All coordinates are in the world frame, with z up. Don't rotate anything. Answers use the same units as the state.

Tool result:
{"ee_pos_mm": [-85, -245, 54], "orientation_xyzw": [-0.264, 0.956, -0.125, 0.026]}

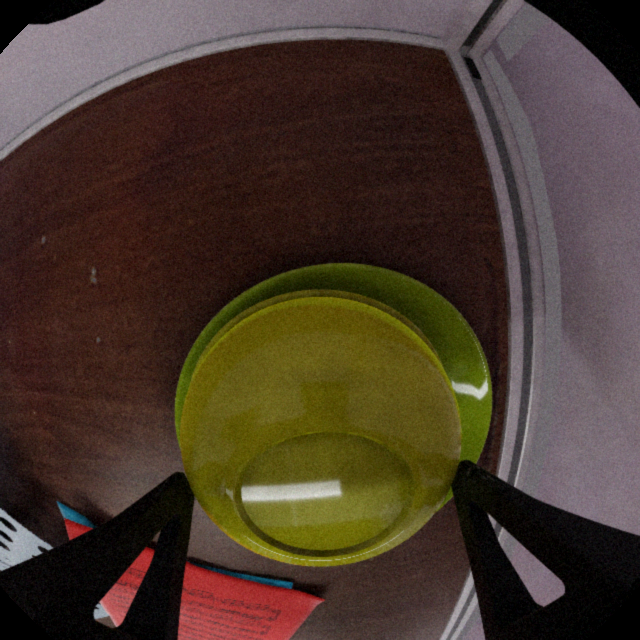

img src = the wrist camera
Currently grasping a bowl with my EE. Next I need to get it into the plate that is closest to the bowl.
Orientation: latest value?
[-0.264, 0.956, -0.125, 0.026]
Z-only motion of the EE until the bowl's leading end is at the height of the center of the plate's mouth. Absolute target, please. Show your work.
Now at [-85, -245, 54]
Move by [0, 0, -2]
x: -85 + 0 = -85
y: -245 + 0 = -245
z: 54 - 2 = 52
Answer: [-85, -245, 52]
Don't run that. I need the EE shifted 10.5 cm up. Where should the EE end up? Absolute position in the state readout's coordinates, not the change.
[-85, -245, 159]
